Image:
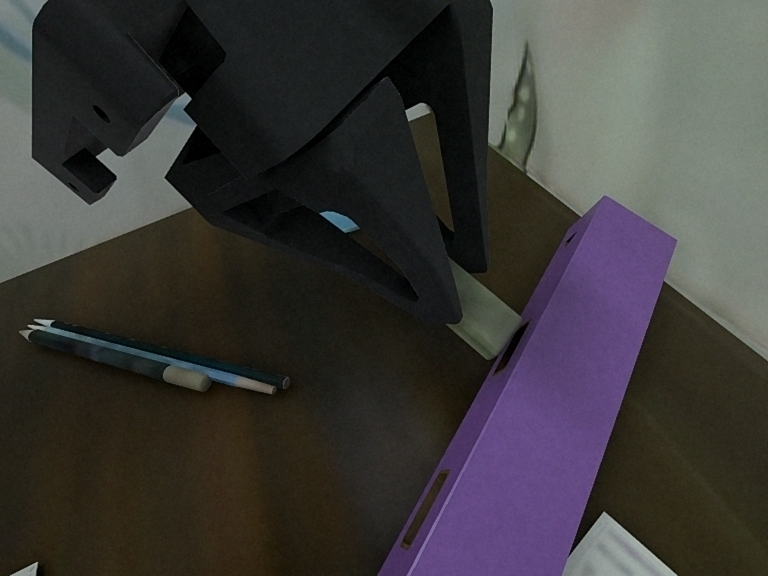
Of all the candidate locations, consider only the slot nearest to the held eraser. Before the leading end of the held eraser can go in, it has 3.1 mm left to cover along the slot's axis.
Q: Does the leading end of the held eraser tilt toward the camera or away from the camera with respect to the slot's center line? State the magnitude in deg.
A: toward, 2 deg
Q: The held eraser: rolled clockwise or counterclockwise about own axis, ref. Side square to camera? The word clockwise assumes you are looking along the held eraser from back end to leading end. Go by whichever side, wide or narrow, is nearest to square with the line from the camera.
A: counterclockwise
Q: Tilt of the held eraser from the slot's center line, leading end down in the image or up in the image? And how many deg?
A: down, 5 deg
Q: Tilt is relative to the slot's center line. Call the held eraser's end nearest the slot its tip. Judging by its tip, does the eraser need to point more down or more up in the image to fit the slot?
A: up
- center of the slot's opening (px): [511, 347]
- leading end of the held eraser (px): [506, 340]
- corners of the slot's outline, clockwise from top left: [517, 330], [530, 320], [505, 367], [492, 374]
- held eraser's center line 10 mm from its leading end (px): [483, 320]
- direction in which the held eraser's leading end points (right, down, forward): [0.75, 0.65, -0.15]
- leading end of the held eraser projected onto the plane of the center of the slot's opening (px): [514, 345]
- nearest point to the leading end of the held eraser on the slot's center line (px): [503, 342]
